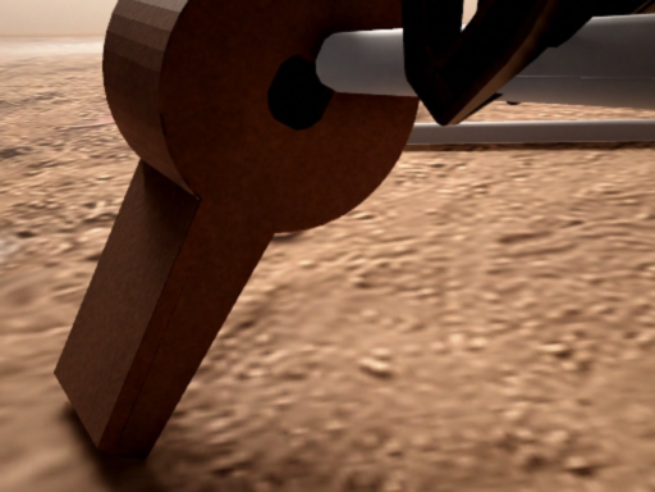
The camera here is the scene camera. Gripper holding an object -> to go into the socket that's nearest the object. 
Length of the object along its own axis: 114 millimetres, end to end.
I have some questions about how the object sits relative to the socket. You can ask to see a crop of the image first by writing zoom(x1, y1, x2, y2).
zoom(230, 0, 470, 240)
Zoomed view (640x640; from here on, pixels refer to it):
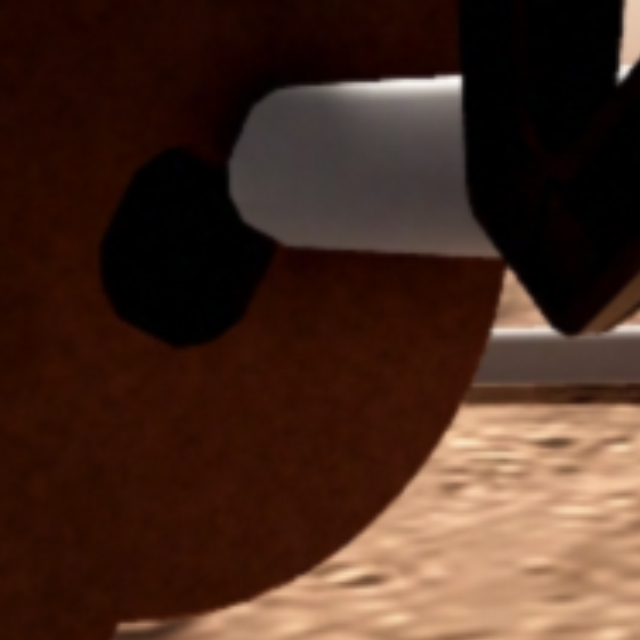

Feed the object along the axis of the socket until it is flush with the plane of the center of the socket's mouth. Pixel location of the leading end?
(289, 165)

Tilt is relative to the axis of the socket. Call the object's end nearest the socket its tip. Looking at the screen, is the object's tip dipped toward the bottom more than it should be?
Yes

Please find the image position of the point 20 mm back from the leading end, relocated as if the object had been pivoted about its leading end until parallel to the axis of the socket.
(427, 203)

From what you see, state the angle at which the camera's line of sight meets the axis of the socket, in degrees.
29°

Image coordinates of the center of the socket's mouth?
(189, 247)

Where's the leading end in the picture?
(295, 166)

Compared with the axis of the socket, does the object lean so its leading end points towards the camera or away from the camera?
away

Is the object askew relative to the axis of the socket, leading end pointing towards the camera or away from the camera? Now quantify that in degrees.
away, 3°

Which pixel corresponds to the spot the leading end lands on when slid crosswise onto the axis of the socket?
(195, 248)

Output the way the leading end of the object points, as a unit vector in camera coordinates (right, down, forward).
[-0.47, -0.17, 0.86]

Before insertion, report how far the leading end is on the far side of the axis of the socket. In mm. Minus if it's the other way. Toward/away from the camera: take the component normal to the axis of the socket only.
6.7

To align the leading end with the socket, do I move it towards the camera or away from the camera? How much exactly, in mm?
towards, 6.7 mm

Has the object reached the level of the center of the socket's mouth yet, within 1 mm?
yes

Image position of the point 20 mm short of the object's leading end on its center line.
(424, 166)

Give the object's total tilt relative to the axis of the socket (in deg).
8°
